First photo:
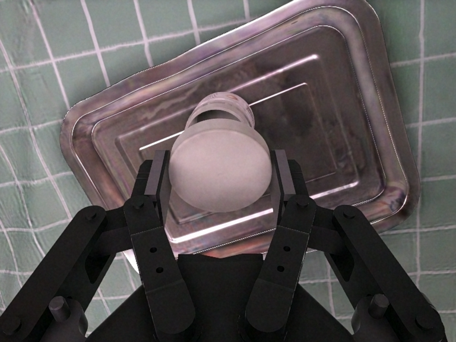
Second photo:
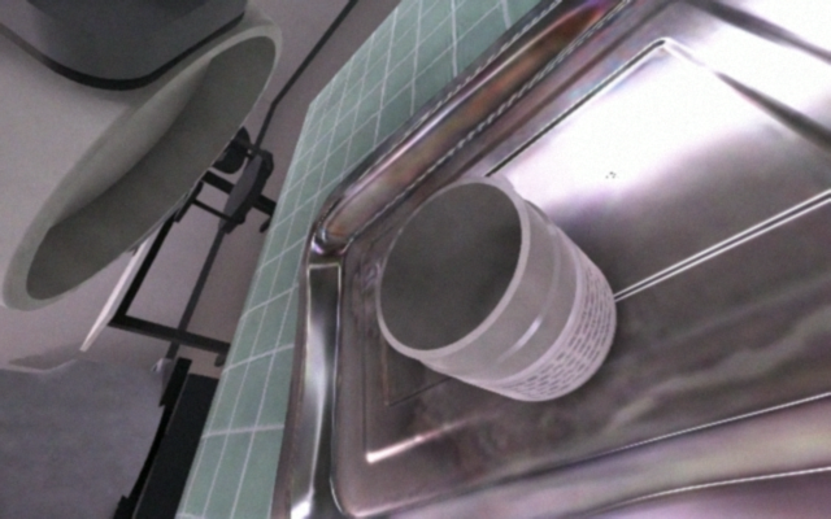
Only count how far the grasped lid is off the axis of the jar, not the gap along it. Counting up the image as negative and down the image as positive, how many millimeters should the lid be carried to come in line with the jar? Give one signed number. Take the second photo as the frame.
-9.5 mm

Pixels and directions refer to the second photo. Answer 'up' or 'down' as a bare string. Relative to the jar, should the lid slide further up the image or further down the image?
up

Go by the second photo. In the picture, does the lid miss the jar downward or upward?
It misses downward in the picture.

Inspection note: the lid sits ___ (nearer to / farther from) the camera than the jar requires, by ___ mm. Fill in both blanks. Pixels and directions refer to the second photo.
Farther from, 4.7 mm

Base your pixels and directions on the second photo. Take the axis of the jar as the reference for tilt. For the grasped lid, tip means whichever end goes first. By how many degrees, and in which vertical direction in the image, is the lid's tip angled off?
8.4° down

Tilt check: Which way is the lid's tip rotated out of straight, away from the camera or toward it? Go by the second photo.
The tip is rotated 12.1° toward the camera.

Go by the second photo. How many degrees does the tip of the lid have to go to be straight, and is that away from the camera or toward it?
12.1°, away from the camera
